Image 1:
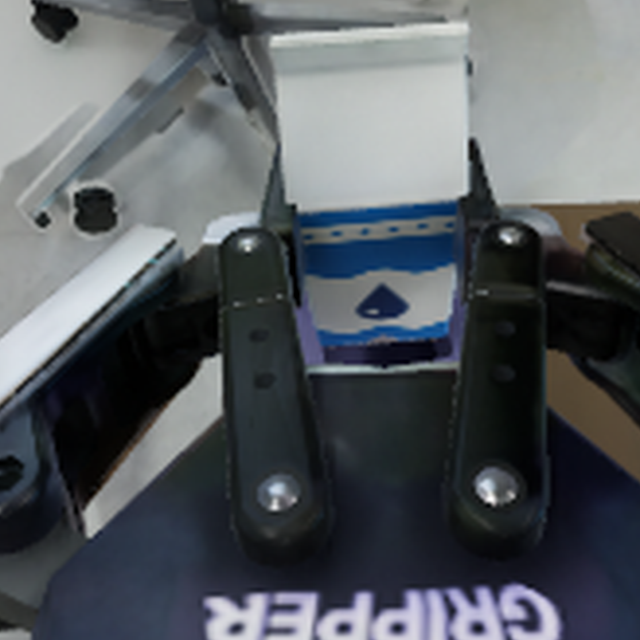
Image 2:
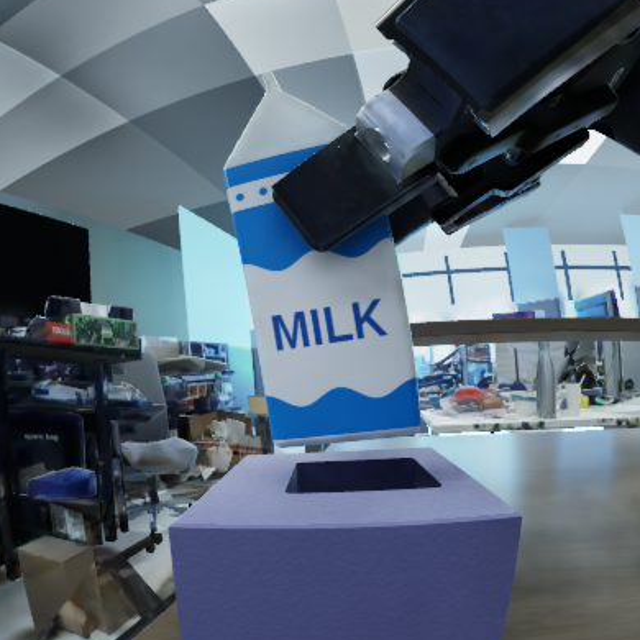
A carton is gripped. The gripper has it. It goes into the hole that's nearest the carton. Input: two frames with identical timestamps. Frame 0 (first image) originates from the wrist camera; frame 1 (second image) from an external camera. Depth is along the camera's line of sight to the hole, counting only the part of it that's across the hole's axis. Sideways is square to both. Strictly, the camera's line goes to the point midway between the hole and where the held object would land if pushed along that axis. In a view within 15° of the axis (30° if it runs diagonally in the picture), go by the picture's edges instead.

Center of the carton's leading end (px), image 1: (380, 287)
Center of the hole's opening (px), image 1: (379, 307)
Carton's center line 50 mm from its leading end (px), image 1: (376, 198)
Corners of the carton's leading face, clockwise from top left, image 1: (318, 239), (432, 230), (448, 339), (322, 349)
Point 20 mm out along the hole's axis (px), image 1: (382, 282)
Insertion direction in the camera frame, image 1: [-0.03, 0.50, 0.87]
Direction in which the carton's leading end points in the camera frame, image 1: [0.04, 0.55, 0.84]
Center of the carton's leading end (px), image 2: (351, 432)
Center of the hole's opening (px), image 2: (359, 473)
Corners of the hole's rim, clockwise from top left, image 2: (296, 462), (413, 457), (443, 487), (284, 493)
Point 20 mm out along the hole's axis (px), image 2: (357, 405)
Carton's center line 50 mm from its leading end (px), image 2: (324, 261)
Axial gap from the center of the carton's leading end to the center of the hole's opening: 12.2 mm
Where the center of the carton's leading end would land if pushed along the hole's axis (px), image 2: (353, 473)
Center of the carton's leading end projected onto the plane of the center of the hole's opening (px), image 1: (378, 301)
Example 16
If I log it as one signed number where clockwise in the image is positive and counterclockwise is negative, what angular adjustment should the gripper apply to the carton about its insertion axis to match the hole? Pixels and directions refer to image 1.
-8°
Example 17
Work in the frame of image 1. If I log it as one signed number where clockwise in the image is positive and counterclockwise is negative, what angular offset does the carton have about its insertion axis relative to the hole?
8°
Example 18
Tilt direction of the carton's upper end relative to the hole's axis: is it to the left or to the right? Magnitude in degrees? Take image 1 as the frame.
Left, 4 degrees
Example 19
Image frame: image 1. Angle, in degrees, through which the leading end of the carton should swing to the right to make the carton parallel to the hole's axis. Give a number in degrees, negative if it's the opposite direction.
-4
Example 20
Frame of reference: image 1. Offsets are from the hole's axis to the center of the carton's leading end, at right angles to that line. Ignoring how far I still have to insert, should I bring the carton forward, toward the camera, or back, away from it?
I should bring it forward.
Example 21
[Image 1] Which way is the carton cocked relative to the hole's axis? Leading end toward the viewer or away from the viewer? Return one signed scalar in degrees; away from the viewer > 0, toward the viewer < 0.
-3
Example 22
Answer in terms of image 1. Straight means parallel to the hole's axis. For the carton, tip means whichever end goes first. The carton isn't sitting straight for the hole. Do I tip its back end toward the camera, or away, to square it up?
Toward
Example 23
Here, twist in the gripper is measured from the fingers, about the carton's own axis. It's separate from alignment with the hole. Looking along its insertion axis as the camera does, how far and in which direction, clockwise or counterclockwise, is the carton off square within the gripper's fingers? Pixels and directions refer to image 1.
It's 3° counterclockwise off square in the fingers.
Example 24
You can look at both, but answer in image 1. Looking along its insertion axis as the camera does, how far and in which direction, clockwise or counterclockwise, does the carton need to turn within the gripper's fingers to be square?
It needs to turn 3° clockwise in the fingers.
